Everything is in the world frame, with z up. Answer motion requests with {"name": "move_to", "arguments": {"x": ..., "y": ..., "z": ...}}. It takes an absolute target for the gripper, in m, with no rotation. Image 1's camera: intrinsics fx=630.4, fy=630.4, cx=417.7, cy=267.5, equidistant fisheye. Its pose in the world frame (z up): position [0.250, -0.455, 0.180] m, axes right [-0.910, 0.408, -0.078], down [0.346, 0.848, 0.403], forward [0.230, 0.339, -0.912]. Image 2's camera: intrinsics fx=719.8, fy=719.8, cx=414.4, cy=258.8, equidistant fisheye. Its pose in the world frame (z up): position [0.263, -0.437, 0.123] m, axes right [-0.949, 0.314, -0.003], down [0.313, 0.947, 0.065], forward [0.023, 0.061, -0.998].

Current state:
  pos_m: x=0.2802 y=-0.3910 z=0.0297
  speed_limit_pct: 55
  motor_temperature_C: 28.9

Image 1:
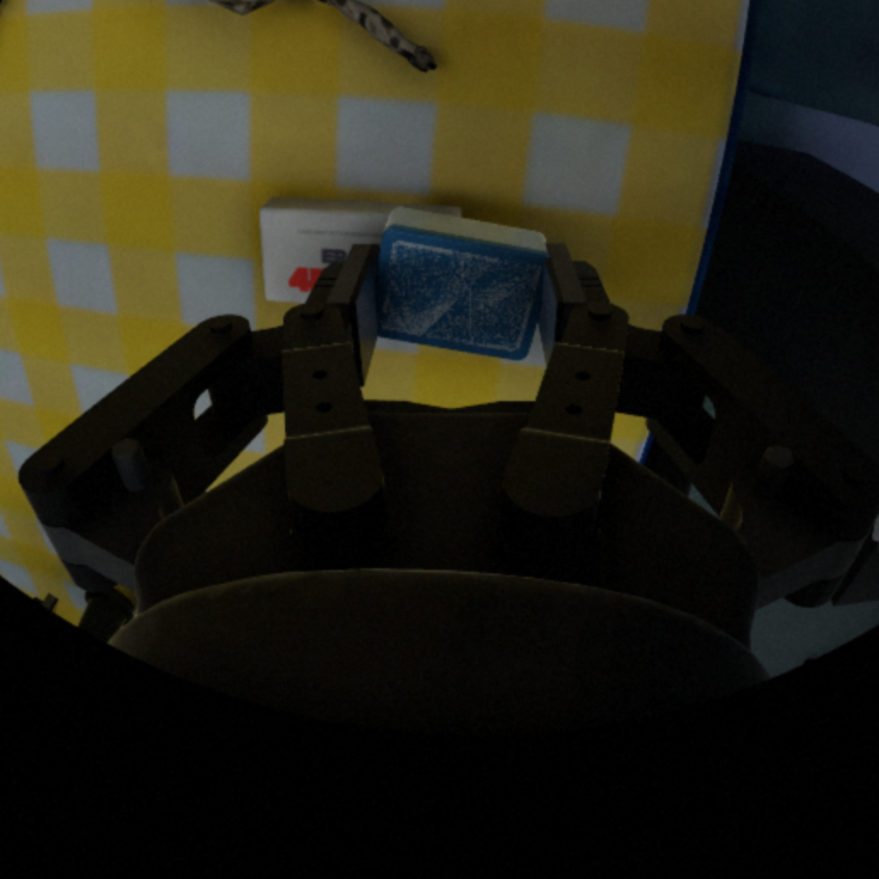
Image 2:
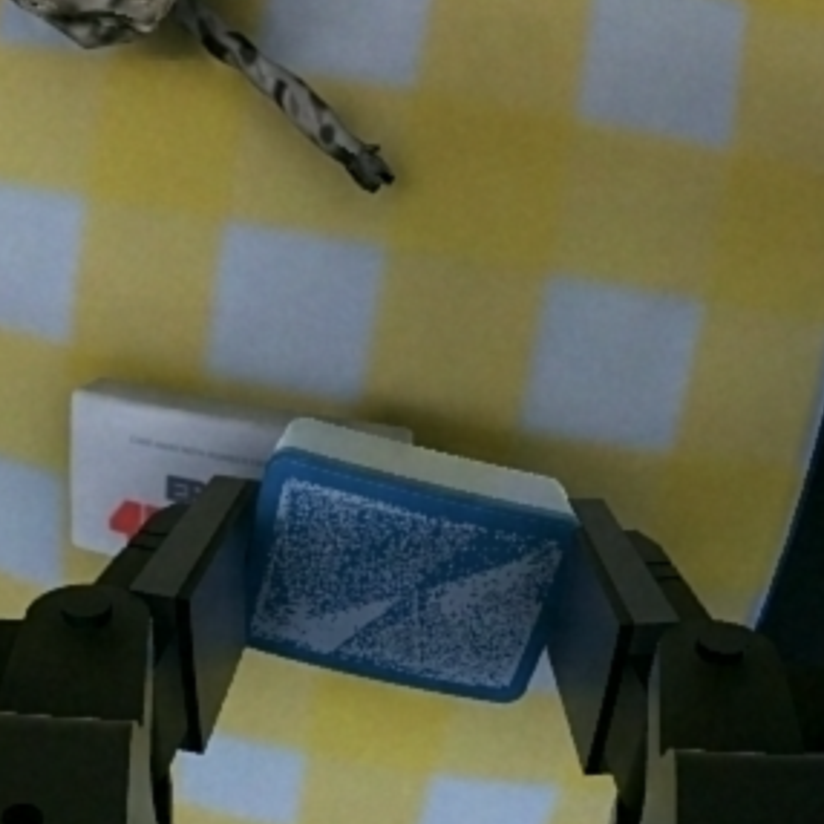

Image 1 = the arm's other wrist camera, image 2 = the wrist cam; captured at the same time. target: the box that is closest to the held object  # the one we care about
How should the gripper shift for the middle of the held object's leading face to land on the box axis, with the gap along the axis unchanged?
{"name": "move_to", "arguments": {"x": 0.3084, "y": -0.4014, "z": 0.0297}}
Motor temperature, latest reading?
28.9 C
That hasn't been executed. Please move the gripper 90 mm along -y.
{"name": "move_to", "arguments": {"x": 0.2802, "y": -0.4810, "z": 0.0297}}
